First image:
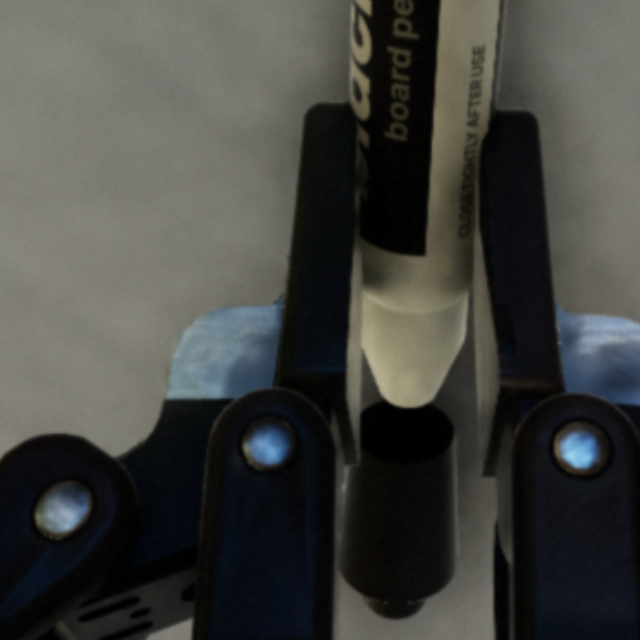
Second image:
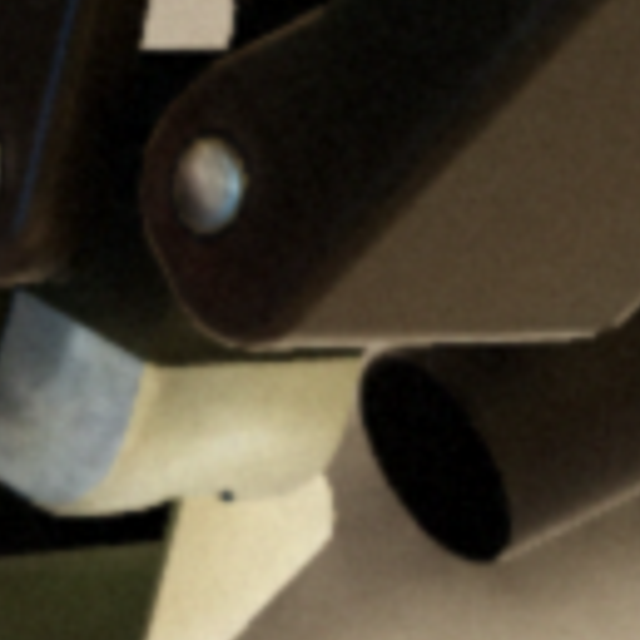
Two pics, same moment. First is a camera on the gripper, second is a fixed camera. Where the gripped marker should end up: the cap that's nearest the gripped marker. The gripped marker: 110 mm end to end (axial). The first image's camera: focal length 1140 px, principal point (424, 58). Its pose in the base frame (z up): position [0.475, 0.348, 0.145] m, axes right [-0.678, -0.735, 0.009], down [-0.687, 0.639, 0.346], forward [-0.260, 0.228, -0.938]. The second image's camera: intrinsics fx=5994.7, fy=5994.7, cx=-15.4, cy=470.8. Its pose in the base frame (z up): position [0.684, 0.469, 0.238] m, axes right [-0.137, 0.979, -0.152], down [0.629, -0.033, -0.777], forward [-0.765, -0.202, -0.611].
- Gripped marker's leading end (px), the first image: (408, 386)
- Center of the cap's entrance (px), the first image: (403, 431)
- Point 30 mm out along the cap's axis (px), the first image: (413, 248)
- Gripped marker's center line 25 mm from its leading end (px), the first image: (416, 237)
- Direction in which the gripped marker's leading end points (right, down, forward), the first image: [-0.05, 0.89, 0.46]
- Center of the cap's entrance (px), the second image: (438, 456)
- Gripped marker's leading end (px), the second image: (291, 485)
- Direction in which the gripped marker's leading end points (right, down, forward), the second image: [0.80, -0.37, 0.47]
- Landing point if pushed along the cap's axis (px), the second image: (428, 402)
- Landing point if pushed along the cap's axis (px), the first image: (404, 451)
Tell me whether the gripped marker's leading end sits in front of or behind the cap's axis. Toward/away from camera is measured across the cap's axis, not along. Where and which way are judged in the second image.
In front
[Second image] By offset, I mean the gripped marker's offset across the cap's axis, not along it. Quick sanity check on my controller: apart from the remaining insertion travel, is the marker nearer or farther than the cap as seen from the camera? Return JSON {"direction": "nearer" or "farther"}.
{"direction": "nearer"}
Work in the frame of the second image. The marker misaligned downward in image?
No
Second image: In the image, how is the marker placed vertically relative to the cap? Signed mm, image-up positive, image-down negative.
+3 mm
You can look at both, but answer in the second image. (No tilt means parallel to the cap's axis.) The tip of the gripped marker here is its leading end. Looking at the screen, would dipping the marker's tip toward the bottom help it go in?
No
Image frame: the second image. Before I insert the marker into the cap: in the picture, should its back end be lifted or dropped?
Dropped
